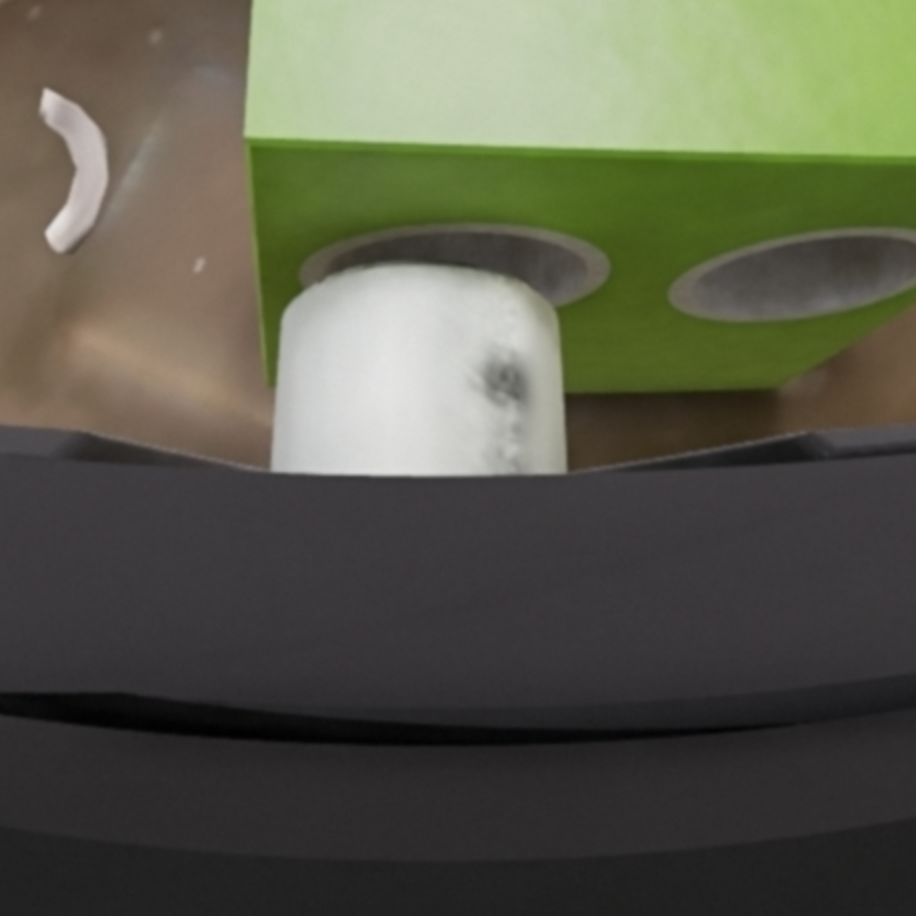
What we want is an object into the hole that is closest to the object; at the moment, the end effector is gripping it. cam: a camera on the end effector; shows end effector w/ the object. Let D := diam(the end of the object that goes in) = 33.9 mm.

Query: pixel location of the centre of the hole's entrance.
(454, 278)
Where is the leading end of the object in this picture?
(419, 320)
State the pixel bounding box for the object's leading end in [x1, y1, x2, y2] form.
[283, 253, 555, 374]
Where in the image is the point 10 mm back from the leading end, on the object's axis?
(419, 395)
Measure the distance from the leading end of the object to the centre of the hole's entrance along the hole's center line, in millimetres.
7.2
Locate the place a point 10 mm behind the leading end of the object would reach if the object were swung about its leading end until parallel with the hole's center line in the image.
(420, 399)
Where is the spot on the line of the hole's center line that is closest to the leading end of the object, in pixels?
(455, 332)
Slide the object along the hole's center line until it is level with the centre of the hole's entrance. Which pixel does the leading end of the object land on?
(419, 265)
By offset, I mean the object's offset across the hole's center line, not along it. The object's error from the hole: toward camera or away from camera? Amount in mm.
Toward camera, 5.7 mm.
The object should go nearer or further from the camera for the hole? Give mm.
Further, 5.7 mm.
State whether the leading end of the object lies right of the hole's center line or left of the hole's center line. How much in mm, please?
4.5 mm left
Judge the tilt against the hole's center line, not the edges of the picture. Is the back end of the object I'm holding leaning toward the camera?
Yes.
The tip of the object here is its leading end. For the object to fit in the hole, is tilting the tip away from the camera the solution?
No
